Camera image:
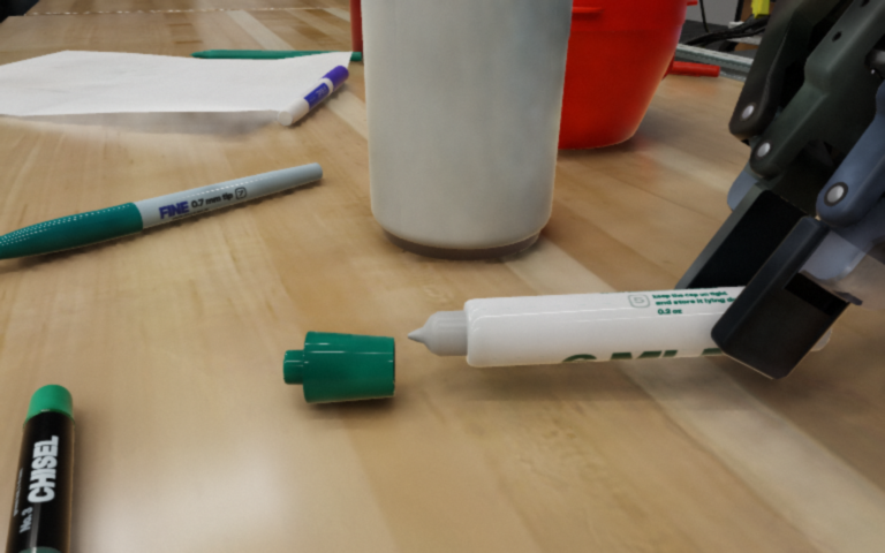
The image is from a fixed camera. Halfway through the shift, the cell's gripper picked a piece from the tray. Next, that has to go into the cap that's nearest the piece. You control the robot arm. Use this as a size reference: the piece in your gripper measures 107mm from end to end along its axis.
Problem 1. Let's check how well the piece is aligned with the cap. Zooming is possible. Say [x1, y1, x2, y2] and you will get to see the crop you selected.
[370, 230, 590, 450]
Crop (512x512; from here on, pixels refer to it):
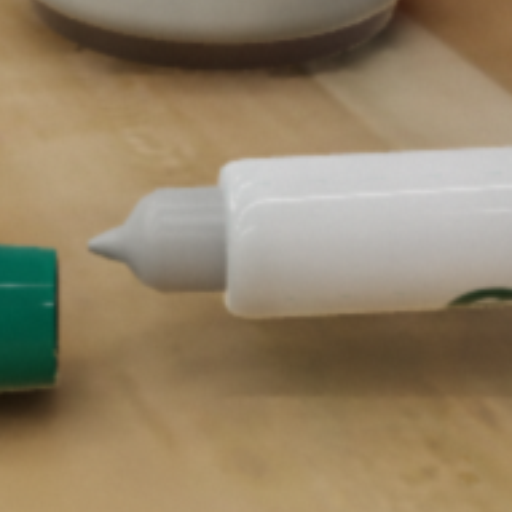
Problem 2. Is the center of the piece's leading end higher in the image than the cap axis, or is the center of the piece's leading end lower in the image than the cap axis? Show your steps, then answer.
Leading end at [87, 245], cap at [56, 317]
Gap along the axis ≈ 3.4 mm
Pushed straight in, it lands at [57, 246]
Its miss has a component of 71.2 px toward the top of the picture
Scale that way ≈ 9.15 px/mm
Offset = 71.2 / 9.15 = 7.8 mm
So: higher
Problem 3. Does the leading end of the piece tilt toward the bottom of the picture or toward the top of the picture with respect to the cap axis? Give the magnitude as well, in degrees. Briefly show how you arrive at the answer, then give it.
Leading end at [87, 245]
30 mm back along its center line: [357, 233]
If it were straight, that would be at [357, 244]
The difference has a component of 11.6 px toward the top of the picture
At about 9.0 px/mm, that's 11.6 / 9.0 = 1.3 mm
Its rear end leans asin(1.3 / 30) = 2° that way, so its leading end points toward the bottom of the picture
So: 2 deg down
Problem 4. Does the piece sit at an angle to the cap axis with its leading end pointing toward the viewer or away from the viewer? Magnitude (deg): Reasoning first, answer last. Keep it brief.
Leading end at [87, 245]
30 mm back along its center line: [357, 233]
If it were straight, that would be at [357, 244]
The difference has a component of 0.6 px toward the viewer
At about 1.4 px/mm, that's 0.6 / 1.4 = 0.4 mm
Its rear end leans asin(0.4 / 30) = 1° that way, so its leading end points away from the viewer
So: 1 deg away
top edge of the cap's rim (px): [56, 254]
